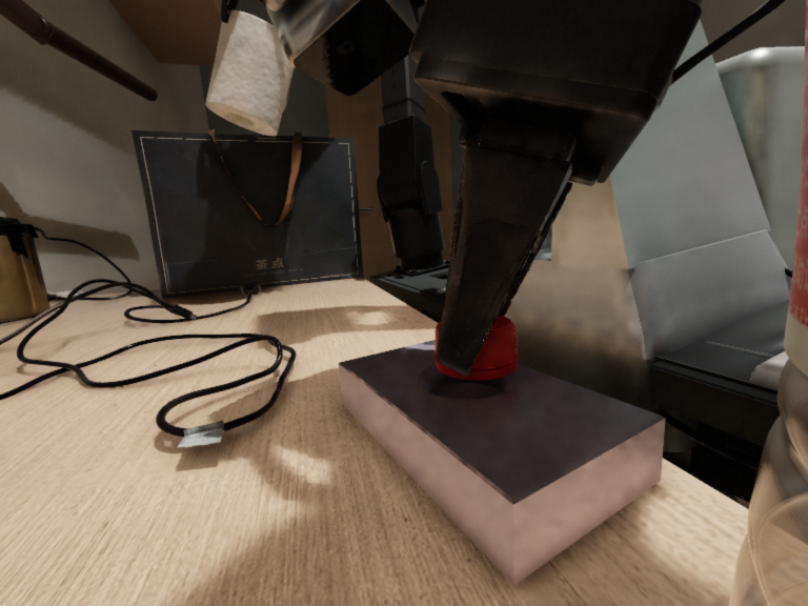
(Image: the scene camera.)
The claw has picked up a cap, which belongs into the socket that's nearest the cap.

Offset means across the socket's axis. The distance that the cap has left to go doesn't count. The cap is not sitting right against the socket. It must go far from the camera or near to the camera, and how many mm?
Near to the camera, by 4.4 mm.

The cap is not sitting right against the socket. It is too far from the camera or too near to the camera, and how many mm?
Too far from the camera, by 4.4 mm.

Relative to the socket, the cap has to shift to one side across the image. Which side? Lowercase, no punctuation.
left

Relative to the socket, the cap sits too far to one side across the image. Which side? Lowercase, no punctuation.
right
